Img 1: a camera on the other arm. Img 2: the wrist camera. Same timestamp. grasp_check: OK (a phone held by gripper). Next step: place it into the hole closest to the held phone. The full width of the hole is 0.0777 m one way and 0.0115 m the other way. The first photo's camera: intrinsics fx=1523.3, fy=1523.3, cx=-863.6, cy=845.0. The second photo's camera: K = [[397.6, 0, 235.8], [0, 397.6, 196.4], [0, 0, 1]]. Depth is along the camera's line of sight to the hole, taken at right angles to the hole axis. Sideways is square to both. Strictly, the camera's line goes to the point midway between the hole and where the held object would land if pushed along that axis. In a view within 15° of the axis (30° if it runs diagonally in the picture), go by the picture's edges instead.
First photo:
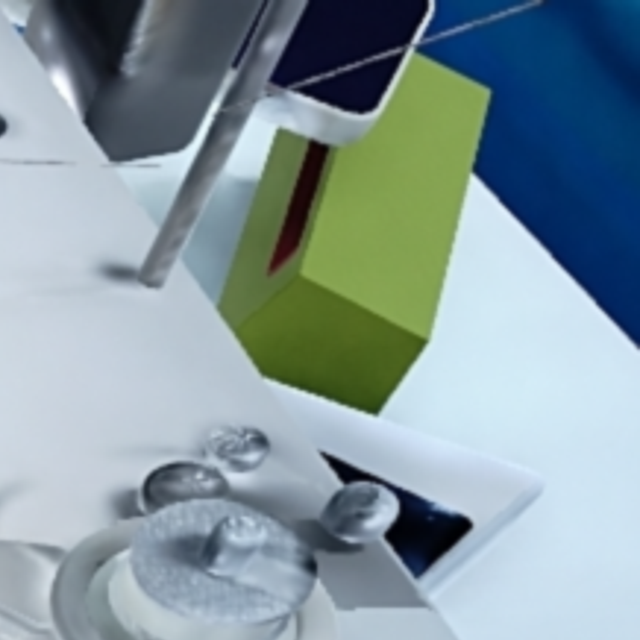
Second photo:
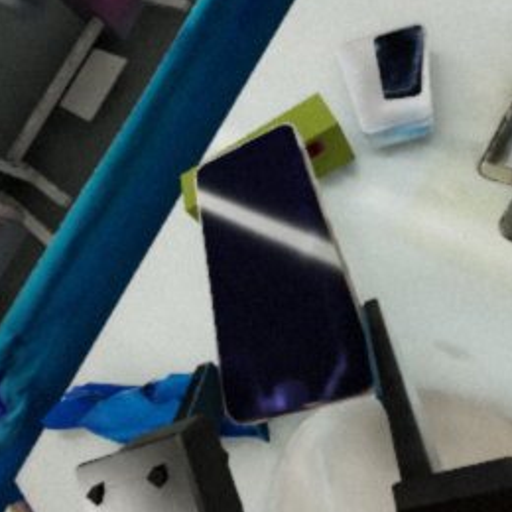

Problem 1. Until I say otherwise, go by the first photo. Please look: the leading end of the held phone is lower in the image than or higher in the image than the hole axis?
higher

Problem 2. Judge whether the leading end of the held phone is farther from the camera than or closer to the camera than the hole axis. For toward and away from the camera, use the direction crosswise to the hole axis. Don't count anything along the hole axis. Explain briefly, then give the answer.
The first photo: leading end at (399, 73), hole at (306, 185)
The second photo: leading end at (243, 147), hole at (271, 173)
Let g be the gap along the axis, d the offset away from the first photo's camera, and s the offset downward in the first photo
s ≈ -34.8 mm
In the first photo it looks 0.1 mm out along the axis: 0.96 g + 0.27 d + 0.01 s = 0.1
In the second photo it looks -11.6 mm across the axis (right is positive): -0.76 d + 0.65 s = -11.6
Solving: g = 4.5 mm, d = -14.5 mm
Answer: closer

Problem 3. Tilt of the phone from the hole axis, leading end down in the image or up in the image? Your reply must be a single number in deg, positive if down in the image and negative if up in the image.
-5

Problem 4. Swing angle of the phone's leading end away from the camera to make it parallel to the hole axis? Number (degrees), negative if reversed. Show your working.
If it were straight, the phone would be seen about 74° from end-on
It's seen about 84° from end-on
Its tail end leans 84 - 74 = 10° farther from the camera, so its leading end points closer to the camera
Answer: +10
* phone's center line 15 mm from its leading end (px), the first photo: (348, 54)
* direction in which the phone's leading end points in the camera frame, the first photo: [0.81, 0.52, -0.27]
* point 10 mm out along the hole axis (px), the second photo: (275, 182)
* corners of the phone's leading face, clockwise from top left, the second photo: (197, 164), (285, 120), (291, 128), (205, 171)
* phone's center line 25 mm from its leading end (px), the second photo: (249, 176)
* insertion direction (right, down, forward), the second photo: [-0.18, -0.68, 0.71]
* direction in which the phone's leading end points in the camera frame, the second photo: [-0.16, -0.81, 0.57]
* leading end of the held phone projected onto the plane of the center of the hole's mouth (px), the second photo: (241, 143)
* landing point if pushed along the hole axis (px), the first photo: (413, 80)
